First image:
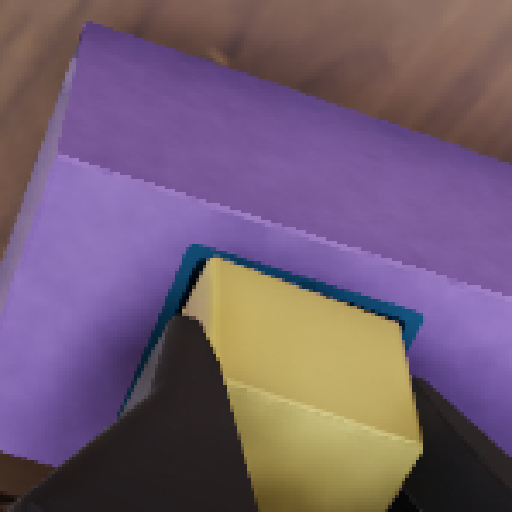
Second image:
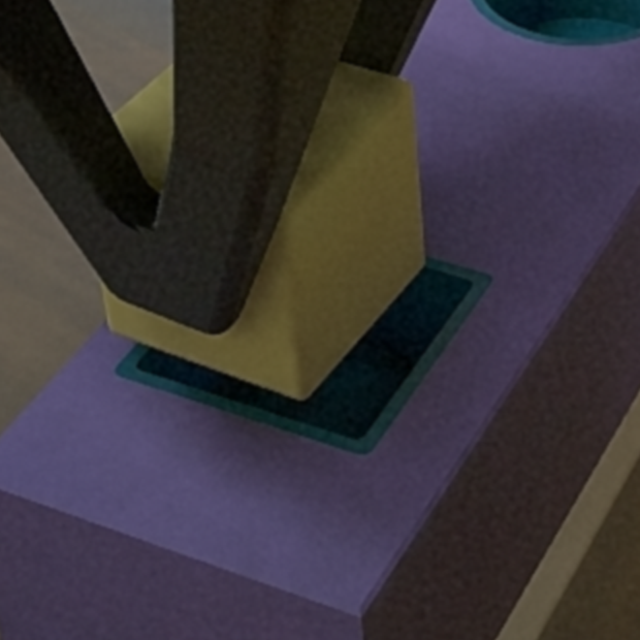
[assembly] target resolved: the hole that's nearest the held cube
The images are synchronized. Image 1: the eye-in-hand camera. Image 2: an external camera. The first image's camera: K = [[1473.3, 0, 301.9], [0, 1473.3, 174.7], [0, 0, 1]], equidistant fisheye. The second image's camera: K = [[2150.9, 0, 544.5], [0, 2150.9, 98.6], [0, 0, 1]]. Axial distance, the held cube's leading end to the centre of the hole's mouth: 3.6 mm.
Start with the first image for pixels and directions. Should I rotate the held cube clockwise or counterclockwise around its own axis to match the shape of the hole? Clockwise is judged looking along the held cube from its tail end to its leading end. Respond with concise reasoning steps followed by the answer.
Across its leading end, its midline runs from (169, 333) to (356, 398)
Matched to the hole, that would run from (167, 338) to (358, 393)
So it's rolled about 4° clockwise
So: counterclockwise
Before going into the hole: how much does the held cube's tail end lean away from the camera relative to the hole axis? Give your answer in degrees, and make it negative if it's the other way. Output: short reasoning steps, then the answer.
If it were straight, the held cube would be seen about 37° from end-on
It's seen about 36° from end-on
Its tail end leans 37 - 36 = 1° closer to the camera, so its leading end points farther from the camera
So: -1
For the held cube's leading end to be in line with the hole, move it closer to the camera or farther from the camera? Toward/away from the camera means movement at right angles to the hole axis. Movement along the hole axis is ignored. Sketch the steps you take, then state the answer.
The first image: leading end at (264, 366), hole at (265, 375)
The second image: leading end at (270, 299), hole at (308, 323)
Let g be the gap along the axis, d the offset away from the first image's camera, and s the offset to the right in the first image
s ≈ 0.0 mm
In the first image it looks -1.1 mm out along the axis: 0.6 g + 0.8 d = -1.1
In the second image it looks 3.1 mm out along the axis: 0.75 g - 0.11 d + 0.65 s = 3.1
Solving: g = 3.5 mm, d = -4.0 mm
So: farther
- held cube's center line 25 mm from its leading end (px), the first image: (272, 496)
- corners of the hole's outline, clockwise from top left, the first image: (198, 256), (409, 321), (325, 480), (127, 425)
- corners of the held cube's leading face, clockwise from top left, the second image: (106, 334), (239, 204), (428, 265), (304, 406)
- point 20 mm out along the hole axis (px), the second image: (295, 182)
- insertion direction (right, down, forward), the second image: [0.00, 0.81, 0.58]
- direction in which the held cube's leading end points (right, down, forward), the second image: [0.02, 0.82, 0.57]
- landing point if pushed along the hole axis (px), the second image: (272, 323)
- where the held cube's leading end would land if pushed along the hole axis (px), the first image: (264, 350)
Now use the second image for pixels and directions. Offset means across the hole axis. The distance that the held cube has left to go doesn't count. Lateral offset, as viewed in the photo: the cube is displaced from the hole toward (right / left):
Left
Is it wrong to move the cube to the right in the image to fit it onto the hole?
No
